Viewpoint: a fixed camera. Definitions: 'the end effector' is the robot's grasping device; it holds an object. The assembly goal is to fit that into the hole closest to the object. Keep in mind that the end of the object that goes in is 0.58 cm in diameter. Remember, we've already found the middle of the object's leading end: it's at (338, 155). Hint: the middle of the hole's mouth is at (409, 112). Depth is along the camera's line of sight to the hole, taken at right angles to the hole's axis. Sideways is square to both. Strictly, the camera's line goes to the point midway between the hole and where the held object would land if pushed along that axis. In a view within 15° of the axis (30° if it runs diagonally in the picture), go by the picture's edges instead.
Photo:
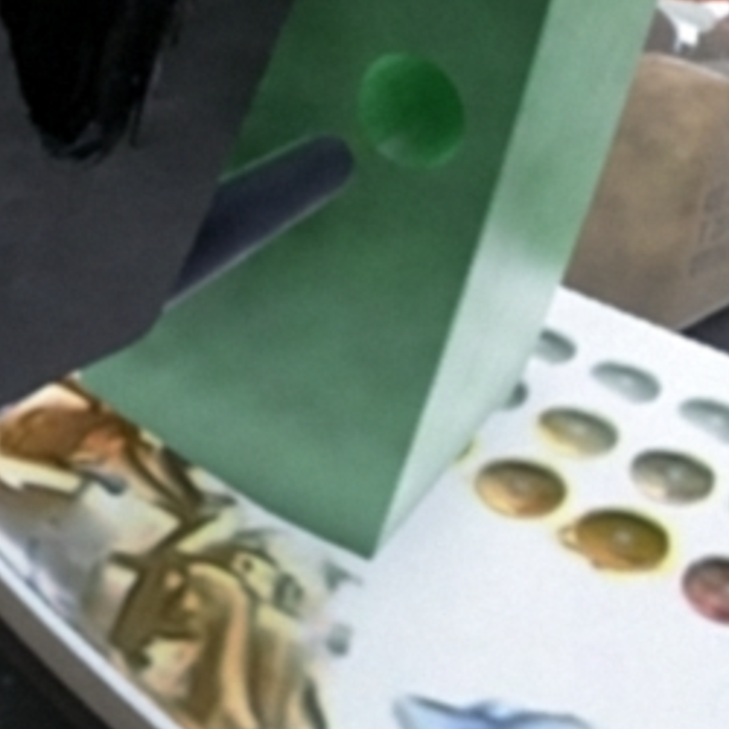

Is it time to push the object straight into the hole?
No. Swing the object's back end 4° to the near side, pivoting on its leading end. Shift the object 5.5 mm to the near side. Then push it straight in.
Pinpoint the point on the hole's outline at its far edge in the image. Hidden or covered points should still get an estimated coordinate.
(368, 138)
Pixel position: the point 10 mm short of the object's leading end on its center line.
(256, 203)
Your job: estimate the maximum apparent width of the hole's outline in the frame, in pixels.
120 px
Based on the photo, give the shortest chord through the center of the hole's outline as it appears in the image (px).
99 px
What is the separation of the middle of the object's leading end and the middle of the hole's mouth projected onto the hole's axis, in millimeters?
3.6 mm
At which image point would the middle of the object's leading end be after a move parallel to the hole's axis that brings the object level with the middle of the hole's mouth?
(361, 140)
